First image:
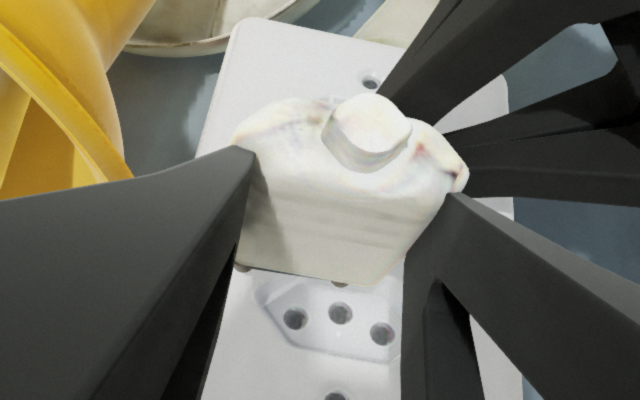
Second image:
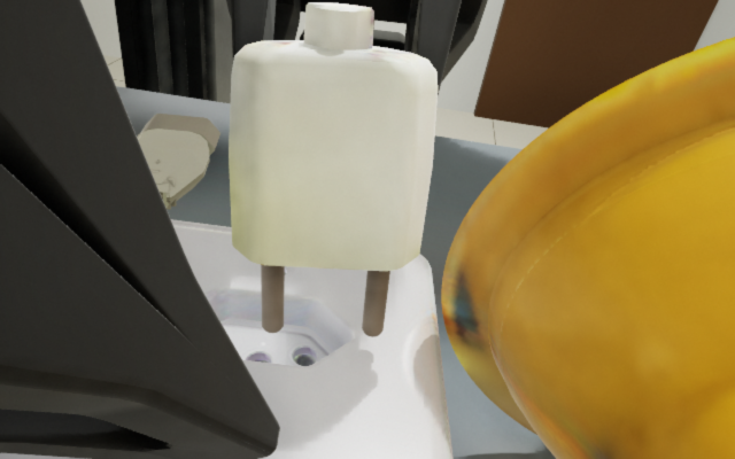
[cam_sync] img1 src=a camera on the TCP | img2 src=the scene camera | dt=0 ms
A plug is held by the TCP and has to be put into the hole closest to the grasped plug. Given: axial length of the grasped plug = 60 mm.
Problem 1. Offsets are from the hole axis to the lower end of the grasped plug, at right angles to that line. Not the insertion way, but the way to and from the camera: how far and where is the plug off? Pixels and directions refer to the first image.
1 mm too far from the camera
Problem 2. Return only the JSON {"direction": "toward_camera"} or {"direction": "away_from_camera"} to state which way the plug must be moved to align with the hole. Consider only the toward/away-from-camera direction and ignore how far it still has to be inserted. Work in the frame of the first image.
{"direction": "toward_camera"}
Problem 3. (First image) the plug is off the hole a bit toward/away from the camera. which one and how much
away, 1 mm
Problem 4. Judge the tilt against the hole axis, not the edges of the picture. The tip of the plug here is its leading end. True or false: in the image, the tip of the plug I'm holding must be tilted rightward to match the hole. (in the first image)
True
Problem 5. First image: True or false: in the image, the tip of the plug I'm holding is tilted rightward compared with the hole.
False
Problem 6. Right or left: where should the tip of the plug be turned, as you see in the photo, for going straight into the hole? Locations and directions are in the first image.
right
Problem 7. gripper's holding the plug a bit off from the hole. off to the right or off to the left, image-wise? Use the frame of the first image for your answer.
to the left
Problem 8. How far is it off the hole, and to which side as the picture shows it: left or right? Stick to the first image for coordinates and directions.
13 mm to the left
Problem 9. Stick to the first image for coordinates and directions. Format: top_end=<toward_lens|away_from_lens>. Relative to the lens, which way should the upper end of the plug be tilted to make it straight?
top_end=away_from_lens
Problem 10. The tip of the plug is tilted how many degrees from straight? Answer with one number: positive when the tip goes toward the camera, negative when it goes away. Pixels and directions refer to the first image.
-7°
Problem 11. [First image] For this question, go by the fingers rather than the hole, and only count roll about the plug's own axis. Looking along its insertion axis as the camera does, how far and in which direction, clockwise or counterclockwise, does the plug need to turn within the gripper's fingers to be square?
It needs to turn 3° clockwise in the fingers.
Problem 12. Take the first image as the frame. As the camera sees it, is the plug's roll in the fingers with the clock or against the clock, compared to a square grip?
against the clock
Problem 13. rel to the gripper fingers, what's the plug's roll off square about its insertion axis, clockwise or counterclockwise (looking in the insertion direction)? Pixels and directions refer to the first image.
counterclockwise
